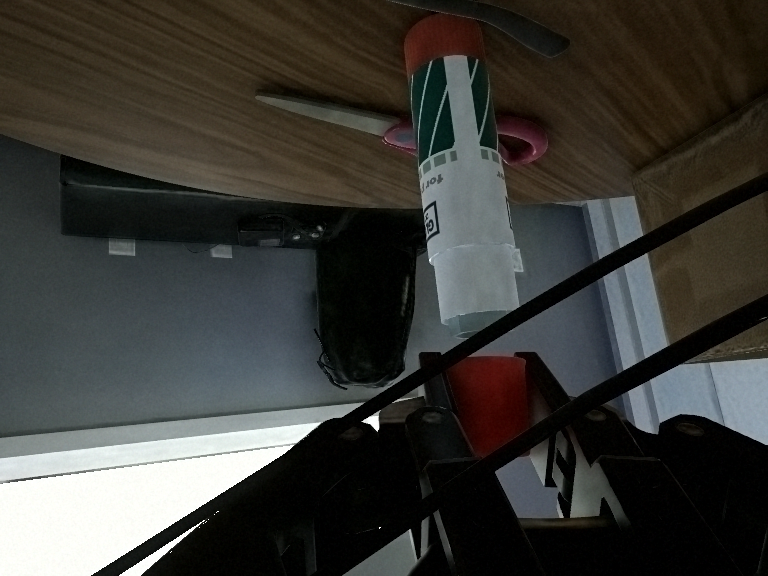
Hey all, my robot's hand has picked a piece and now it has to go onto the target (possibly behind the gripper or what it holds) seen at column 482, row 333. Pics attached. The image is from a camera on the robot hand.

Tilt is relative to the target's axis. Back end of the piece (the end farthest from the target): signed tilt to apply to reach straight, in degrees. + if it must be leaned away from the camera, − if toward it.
2°
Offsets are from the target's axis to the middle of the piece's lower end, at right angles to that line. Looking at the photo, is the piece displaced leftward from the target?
Yes
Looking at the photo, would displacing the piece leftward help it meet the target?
No
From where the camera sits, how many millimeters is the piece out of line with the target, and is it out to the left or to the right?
1.8 mm, to the left
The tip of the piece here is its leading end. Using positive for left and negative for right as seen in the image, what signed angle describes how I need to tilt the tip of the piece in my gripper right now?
4°
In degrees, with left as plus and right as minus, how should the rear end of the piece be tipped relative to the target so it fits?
-4°
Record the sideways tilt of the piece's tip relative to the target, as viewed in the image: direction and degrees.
Right, 4°
